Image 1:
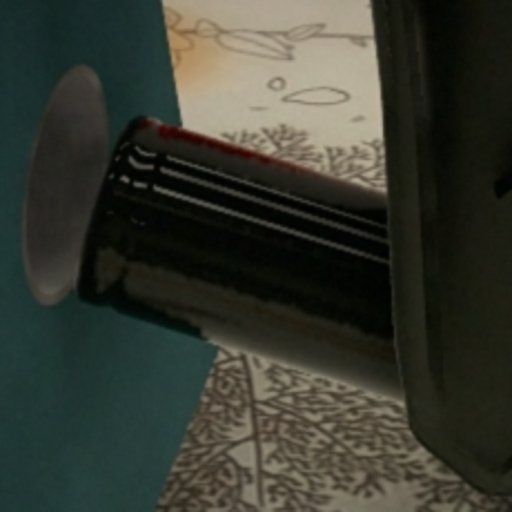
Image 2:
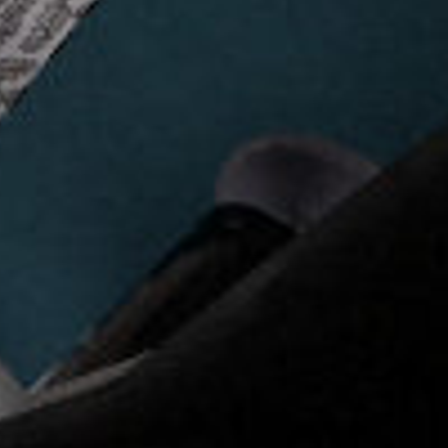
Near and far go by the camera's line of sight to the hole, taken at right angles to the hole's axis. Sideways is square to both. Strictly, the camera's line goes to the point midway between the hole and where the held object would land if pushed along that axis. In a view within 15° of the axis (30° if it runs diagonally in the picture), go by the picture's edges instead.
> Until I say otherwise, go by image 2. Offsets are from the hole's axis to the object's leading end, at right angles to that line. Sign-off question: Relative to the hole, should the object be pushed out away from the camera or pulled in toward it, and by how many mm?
In toward the camera, 1.9 mm
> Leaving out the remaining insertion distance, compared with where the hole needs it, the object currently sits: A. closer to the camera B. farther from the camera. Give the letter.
B
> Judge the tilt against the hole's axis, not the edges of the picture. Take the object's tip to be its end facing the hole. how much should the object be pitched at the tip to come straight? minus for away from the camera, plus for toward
-15°
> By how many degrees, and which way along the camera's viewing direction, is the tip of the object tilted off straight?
15° toward the camera
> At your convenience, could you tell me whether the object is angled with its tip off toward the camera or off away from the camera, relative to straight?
Toward
